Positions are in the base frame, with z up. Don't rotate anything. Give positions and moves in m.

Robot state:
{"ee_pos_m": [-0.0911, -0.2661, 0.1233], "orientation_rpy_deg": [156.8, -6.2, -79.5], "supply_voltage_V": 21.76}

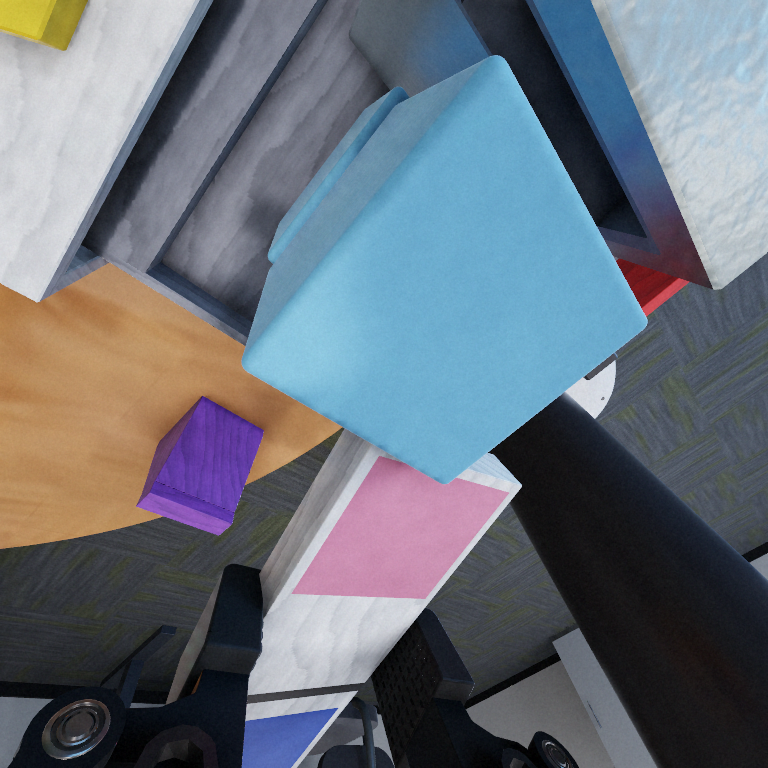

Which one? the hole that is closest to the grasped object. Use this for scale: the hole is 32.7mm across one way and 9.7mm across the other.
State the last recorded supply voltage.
21.76 V
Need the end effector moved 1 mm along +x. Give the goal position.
[-0.0901, -0.2661, 0.1233]
